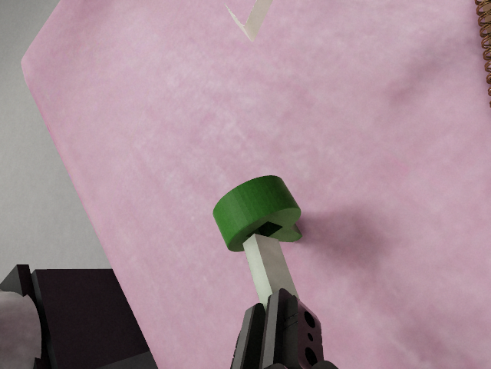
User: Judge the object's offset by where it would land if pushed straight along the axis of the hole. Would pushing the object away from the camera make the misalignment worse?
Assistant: No
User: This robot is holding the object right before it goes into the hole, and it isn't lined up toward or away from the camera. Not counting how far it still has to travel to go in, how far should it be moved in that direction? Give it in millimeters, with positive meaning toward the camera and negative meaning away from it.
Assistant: -4 mm
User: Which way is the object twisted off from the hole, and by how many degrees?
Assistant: Counterclockwise, 14°
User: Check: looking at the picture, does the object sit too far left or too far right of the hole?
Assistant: Too far left
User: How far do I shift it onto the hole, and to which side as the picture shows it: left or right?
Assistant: 5 mm to the right
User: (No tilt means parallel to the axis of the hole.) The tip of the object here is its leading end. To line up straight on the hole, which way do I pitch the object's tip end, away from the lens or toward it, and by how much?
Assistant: Toward the lens, 12°
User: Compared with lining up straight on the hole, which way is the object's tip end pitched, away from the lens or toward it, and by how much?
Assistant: Away from the lens, 12°
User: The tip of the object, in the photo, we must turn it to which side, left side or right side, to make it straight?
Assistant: left
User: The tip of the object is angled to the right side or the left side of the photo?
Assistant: It is angled to the right side.
